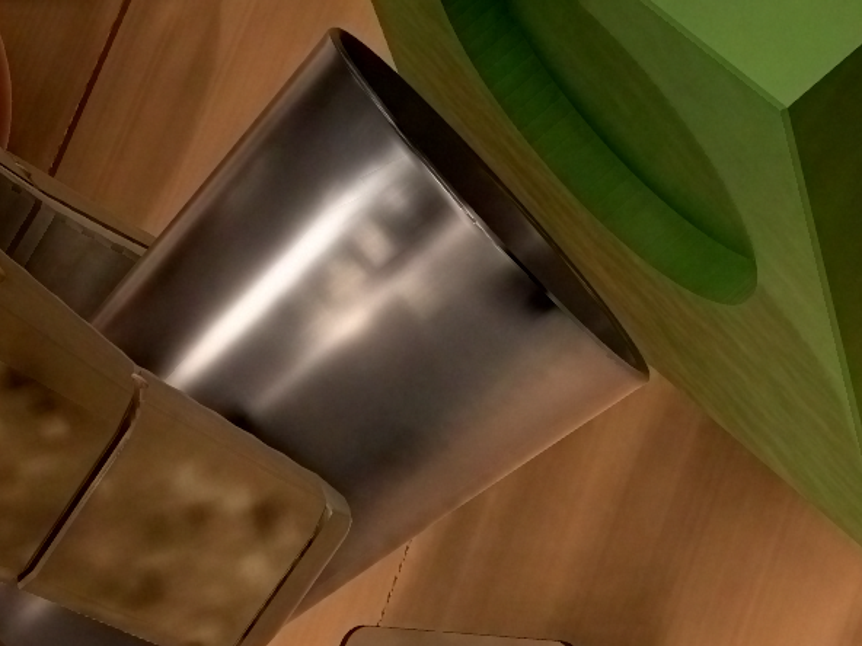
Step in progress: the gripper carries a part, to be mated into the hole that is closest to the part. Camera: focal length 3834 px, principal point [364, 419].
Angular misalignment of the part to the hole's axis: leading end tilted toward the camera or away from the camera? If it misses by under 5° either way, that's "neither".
Toward

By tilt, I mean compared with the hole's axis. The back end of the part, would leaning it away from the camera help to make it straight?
No

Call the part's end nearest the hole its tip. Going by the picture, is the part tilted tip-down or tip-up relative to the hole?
tip-up

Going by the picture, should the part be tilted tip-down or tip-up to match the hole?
tip-down
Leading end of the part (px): [494, 200]
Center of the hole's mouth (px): [590, 119]
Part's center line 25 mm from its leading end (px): [377, 306]
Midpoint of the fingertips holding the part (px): [250, 471]
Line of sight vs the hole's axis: 74°
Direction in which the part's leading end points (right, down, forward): [0.74, -0.66, -0.15]
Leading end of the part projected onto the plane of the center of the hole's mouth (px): [589, 119]
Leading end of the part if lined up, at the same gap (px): [495, 200]
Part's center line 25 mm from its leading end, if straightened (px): [375, 301]
